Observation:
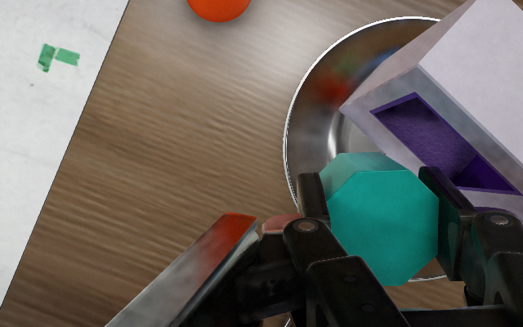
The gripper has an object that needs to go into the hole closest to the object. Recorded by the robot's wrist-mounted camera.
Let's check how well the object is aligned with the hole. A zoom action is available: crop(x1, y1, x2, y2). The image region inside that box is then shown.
crop(223, 20, 523, 320)
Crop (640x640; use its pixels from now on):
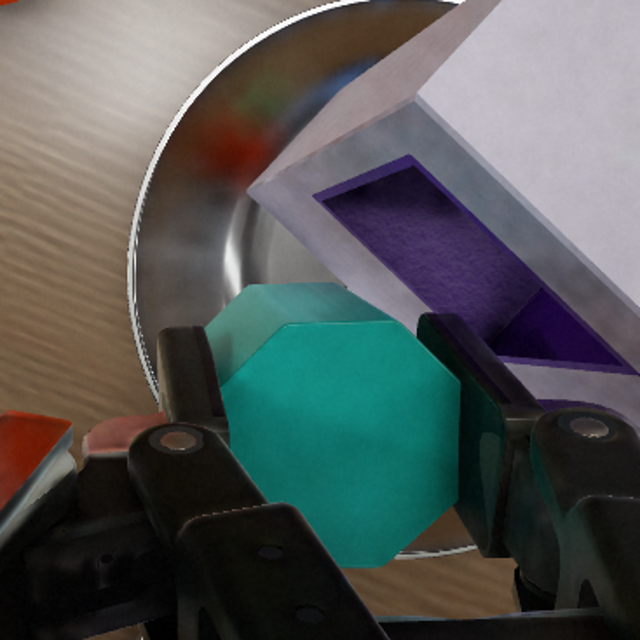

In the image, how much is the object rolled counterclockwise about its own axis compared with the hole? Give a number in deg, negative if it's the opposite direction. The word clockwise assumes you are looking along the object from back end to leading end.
-3.2

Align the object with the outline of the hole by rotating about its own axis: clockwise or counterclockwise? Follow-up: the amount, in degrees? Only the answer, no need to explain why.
counterclockwise, 3.2 degrees

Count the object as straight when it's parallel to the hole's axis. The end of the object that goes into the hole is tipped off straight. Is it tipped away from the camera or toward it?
toward

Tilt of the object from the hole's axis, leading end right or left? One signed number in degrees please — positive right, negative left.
+3.6

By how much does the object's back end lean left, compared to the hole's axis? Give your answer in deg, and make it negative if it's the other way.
+3.6

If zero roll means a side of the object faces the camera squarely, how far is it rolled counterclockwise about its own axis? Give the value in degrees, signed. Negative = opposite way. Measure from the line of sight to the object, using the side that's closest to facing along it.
-18.3
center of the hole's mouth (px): (453, 272)
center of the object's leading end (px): (396, 330)
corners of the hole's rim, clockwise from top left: (321, 201), (414, 165), (624, 366), (482, 354)
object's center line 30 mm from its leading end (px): (263, 458)
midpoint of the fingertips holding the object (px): (308, 370)
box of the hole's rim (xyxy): [321, 165, 624, 366]
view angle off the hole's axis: 72.7 degrees
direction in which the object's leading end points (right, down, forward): [0.69, -0.71, -0.13]
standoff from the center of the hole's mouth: 13.1 mm
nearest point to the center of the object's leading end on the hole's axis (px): (398, 332)
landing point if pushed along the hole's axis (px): (450, 271)
